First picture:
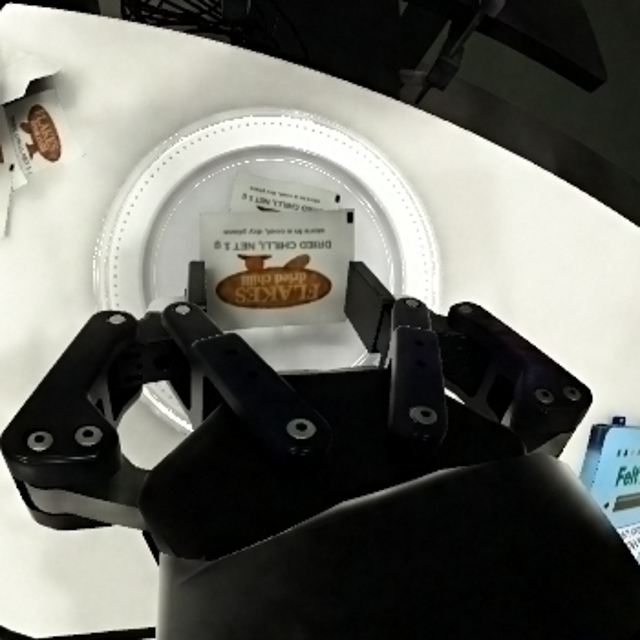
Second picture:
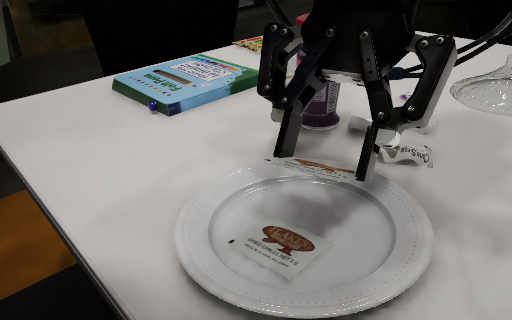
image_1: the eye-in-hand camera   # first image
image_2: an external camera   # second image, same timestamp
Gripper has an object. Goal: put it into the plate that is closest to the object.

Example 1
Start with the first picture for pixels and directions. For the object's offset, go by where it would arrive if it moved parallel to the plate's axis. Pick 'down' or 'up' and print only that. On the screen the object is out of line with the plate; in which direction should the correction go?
up
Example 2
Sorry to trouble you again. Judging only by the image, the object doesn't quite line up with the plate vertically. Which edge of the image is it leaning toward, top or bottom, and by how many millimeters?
Bottom, 8 mm
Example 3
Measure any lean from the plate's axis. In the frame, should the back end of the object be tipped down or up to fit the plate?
up
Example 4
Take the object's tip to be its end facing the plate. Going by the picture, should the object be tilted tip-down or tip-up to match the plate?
tip-down
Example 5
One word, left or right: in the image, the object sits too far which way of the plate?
left
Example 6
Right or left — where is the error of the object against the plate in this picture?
Left
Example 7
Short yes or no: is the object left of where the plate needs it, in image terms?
Yes
